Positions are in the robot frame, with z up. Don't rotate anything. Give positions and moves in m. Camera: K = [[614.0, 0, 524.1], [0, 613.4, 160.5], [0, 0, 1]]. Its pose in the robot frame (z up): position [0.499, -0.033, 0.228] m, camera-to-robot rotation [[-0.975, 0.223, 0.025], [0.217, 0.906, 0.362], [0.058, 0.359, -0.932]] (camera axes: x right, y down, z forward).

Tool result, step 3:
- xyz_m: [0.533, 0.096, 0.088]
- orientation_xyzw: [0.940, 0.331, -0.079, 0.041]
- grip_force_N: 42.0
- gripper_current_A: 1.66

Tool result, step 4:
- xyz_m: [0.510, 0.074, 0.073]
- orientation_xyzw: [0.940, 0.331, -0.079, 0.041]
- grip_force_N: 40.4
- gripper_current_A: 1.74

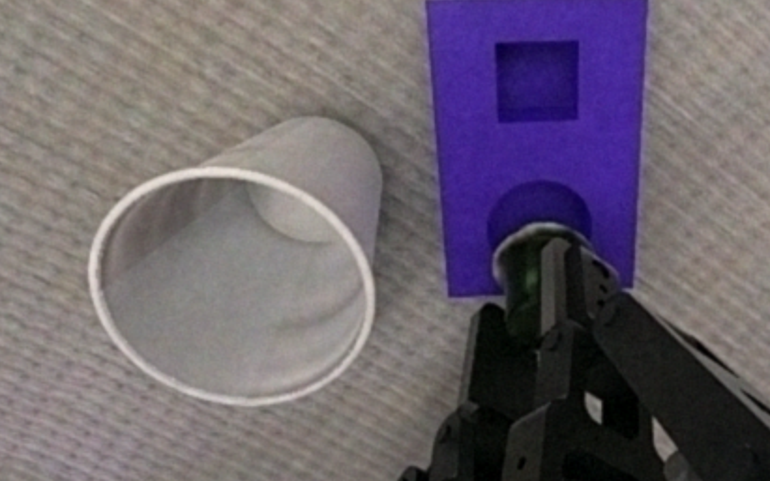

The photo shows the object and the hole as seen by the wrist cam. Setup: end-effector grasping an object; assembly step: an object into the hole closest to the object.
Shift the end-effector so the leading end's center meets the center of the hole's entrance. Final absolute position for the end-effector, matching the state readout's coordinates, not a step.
[0.509, 0.068, 0.060]
